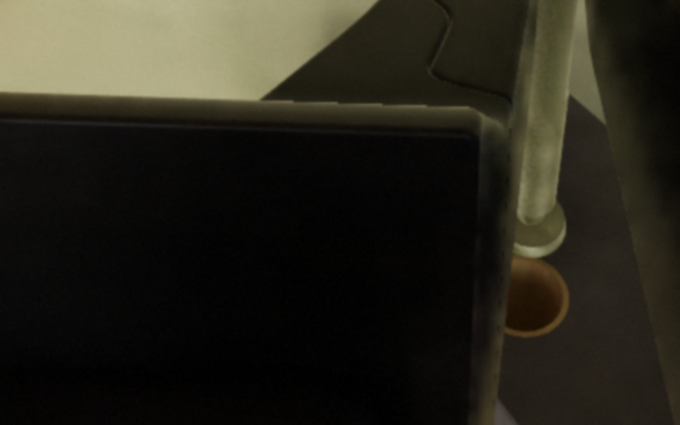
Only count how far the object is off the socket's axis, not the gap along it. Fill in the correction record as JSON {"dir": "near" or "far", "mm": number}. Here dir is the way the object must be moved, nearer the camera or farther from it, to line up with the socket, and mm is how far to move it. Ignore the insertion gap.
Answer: {"dir": "near", "mm": 1.5}

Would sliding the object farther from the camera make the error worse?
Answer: Yes

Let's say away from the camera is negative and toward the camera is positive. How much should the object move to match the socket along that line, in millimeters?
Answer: +1.5 mm

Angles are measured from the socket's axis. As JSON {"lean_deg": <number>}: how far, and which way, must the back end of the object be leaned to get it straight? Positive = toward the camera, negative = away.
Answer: {"lean_deg": -5}
